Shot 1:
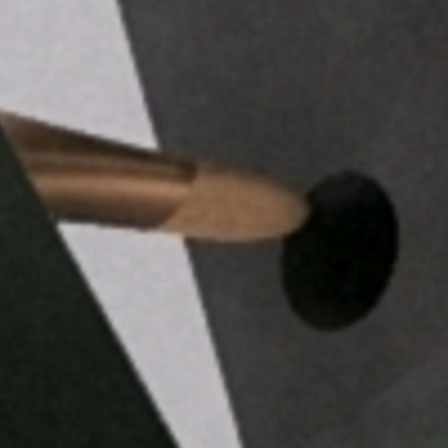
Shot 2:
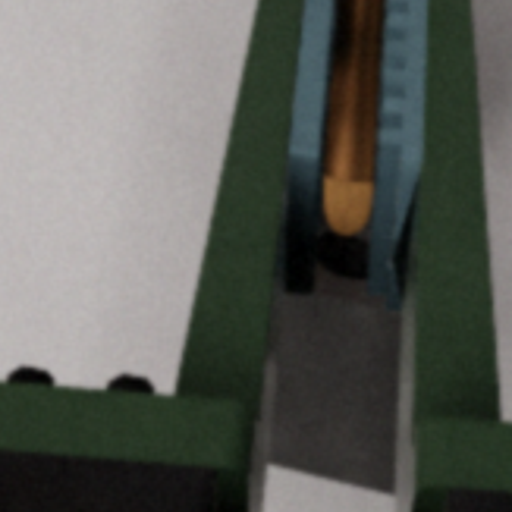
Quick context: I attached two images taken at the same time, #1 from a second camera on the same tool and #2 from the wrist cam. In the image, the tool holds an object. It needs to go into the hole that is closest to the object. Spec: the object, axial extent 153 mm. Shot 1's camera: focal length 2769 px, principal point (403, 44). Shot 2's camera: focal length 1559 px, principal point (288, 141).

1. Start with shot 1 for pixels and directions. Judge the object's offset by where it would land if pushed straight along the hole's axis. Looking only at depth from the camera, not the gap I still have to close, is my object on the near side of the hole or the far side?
It's on the far side.
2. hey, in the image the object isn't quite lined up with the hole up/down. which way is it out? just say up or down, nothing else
up
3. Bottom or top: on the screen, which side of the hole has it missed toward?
top
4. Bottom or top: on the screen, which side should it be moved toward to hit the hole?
bottom
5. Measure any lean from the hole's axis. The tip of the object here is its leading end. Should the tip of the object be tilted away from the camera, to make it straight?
Yes
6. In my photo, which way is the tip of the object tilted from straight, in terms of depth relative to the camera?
Toward the camera
